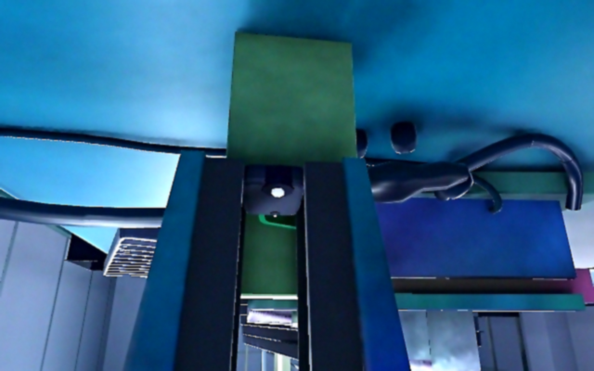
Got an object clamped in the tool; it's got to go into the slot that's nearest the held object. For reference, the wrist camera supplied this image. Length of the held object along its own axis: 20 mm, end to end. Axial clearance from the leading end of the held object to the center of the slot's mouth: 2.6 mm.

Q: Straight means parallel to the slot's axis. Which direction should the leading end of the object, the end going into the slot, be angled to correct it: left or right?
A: left

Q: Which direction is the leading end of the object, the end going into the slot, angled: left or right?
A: right

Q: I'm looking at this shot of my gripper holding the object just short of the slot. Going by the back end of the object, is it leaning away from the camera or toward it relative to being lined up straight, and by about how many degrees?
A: Away from the camera, 5.6°

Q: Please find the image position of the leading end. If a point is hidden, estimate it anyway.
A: [270, 209]

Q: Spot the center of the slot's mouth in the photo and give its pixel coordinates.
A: [294, 214]

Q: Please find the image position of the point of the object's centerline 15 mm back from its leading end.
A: [273, 182]

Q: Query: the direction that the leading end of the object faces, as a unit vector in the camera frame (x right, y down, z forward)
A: [-0.10, 0.42, 0.90]

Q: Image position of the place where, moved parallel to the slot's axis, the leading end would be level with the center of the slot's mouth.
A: [270, 211]

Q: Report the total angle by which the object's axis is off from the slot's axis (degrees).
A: 6.5°
